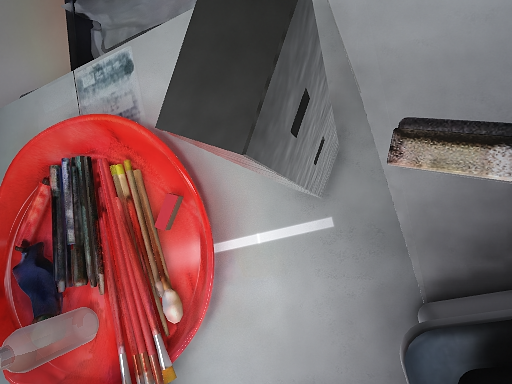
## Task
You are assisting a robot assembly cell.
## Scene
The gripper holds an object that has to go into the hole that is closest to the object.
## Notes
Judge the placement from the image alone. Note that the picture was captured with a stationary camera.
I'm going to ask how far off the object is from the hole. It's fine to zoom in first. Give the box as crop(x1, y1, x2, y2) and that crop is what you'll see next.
crop(232, 0, 512, 280)
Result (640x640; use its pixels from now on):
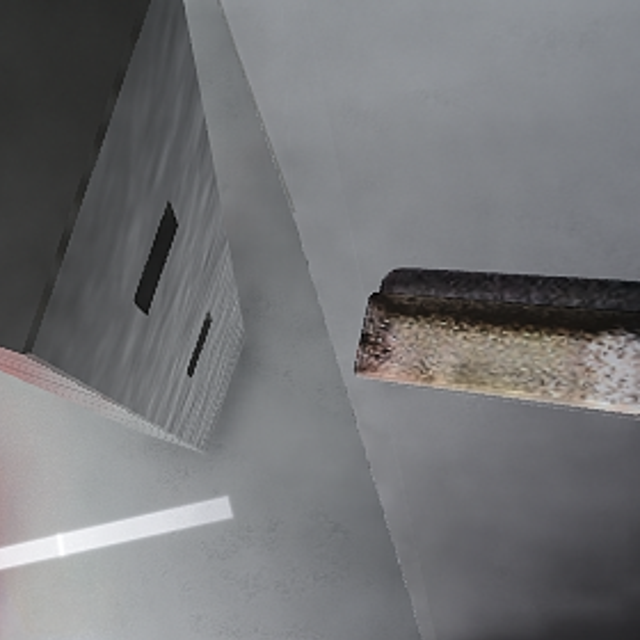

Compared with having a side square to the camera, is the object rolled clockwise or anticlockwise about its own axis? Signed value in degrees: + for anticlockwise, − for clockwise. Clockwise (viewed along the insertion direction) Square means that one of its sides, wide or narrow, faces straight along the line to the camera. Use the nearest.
-13

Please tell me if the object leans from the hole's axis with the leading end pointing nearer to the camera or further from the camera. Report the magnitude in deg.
Further, 7 deg

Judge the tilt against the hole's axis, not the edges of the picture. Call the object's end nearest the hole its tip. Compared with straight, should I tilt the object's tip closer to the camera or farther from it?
Closer to the camera.

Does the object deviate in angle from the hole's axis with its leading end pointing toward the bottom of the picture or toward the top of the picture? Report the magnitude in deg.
Down, 9 deg

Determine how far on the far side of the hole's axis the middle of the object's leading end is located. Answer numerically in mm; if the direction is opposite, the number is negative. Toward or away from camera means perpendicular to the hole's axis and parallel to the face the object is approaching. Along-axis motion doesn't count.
1
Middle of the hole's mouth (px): [156, 261]
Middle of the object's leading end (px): [364, 327]
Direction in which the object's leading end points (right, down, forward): [-0.87, -0.19, 0.46]
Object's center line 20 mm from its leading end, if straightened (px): [541, 372]
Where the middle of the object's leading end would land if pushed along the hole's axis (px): [154, 275]
